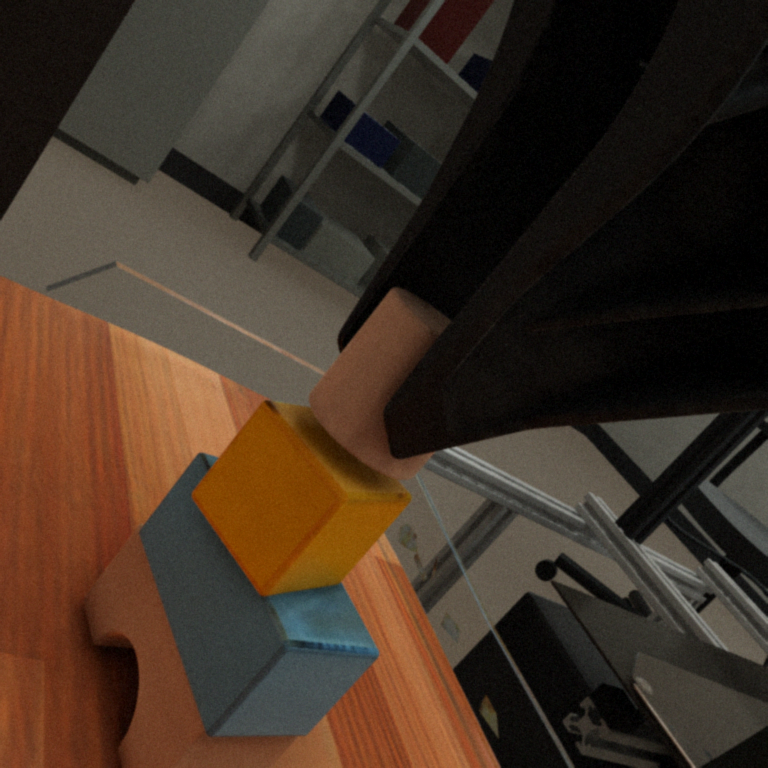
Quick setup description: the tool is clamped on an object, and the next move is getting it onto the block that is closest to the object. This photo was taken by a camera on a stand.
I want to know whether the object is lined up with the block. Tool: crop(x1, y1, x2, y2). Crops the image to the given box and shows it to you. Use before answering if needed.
crop(150, 320, 480, 650)
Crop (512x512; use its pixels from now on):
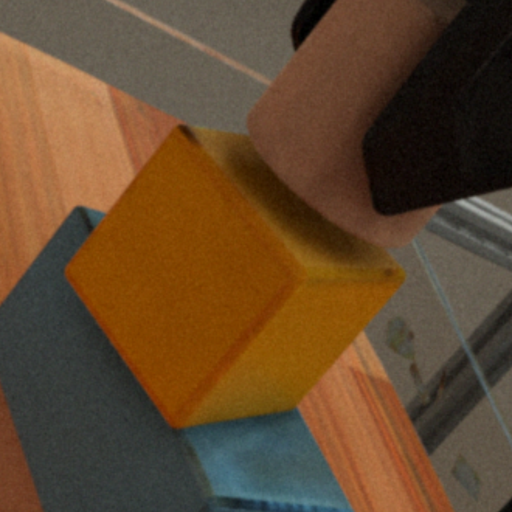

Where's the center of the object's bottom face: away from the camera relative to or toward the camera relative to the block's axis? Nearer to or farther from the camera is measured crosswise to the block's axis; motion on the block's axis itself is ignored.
away

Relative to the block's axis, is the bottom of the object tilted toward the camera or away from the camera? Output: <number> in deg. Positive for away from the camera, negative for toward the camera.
0

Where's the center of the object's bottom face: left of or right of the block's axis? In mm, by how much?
right, 1.4 mm

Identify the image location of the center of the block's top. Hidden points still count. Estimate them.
[298, 199]

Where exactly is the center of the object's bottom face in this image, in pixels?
[327, 179]

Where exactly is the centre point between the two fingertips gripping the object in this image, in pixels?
[334, 117]

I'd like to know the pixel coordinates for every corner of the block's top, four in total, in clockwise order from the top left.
[174, 118], [293, 138], [413, 275], [304, 275]

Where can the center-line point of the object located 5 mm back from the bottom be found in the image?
[349, 153]

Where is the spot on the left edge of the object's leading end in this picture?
[247, 113]

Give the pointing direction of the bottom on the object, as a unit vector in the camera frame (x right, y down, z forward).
[-0.61, 0.75, 0.25]

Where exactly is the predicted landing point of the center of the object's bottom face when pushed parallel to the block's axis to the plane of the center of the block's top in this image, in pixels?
[307, 203]

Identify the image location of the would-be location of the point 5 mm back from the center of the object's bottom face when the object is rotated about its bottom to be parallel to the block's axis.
[349, 153]
